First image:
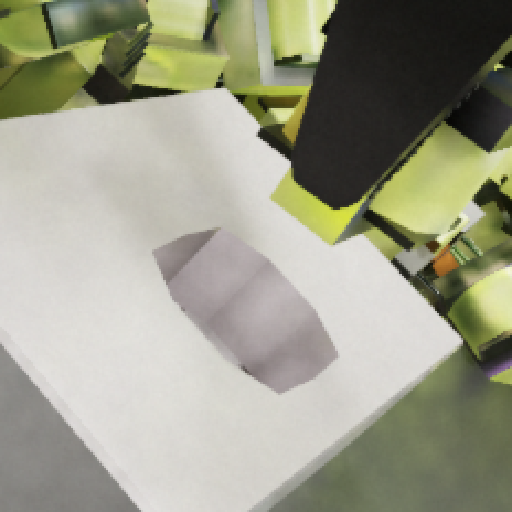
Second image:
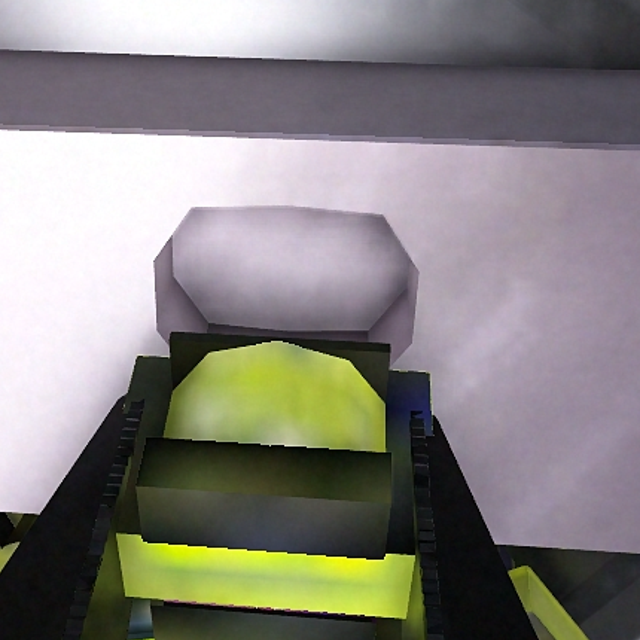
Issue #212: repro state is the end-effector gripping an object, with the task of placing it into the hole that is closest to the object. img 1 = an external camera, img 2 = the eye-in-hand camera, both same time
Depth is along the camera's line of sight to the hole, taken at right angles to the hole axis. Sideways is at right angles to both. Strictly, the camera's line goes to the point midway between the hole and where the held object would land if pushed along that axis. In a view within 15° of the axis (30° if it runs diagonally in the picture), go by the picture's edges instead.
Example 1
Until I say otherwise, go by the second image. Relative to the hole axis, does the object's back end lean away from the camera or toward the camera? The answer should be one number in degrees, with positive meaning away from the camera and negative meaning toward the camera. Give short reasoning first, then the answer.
If it were straight, the object would be seen about 35° from end-on
It's seen about 45° from end-on
Its back end leans 45 - 35 = 10° away from the camera, so its leading end points toward the camera
Answer: +10
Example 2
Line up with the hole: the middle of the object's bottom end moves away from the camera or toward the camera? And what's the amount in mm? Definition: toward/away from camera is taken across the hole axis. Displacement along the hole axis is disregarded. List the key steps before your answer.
The second image: leading end at (281, 395), hole at (283, 302)
The first image: leading end at (342, 206), hole at (248, 305)
Let g be the gap along the axis, d the offset away from the second image's camera, and s the offset to the right in the second image
s ≈ 0.7 mm
In the second image it looks 7.9 mm out along the axis: 0.5 g + 0.86 d - 0.01 s = 7.9
In the first image it looks 13.7 mm out along the axis: 0.91 g + 0.09 d - 0.4 s = 13.7
Solving: g = 15.3 mm, d = 0.3 mm
Answer: 0.3 mm toward
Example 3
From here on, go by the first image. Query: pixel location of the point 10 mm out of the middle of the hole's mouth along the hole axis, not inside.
(311, 242)
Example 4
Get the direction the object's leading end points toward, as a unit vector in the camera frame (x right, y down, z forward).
[-0.47, 0.77, 0.43]
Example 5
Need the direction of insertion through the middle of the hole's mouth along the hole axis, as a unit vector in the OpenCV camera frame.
[-0.58, 0.66, 0.48]
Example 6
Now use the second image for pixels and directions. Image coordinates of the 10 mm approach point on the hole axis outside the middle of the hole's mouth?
(277, 358)
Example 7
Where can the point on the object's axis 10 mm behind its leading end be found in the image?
(272, 486)
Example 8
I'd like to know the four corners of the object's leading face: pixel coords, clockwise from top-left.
(136, 355), (430, 372), (421, 435), (143, 417)
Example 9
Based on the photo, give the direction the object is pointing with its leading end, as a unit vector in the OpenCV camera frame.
[0.11, -0.65, 0.75]
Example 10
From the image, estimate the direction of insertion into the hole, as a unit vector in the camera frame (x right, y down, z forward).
[0.10, -0.52, 0.85]
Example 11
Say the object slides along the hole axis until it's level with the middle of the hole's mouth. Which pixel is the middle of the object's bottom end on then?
(290, 305)
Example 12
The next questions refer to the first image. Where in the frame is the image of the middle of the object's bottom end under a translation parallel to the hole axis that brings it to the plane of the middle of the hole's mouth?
(244, 304)
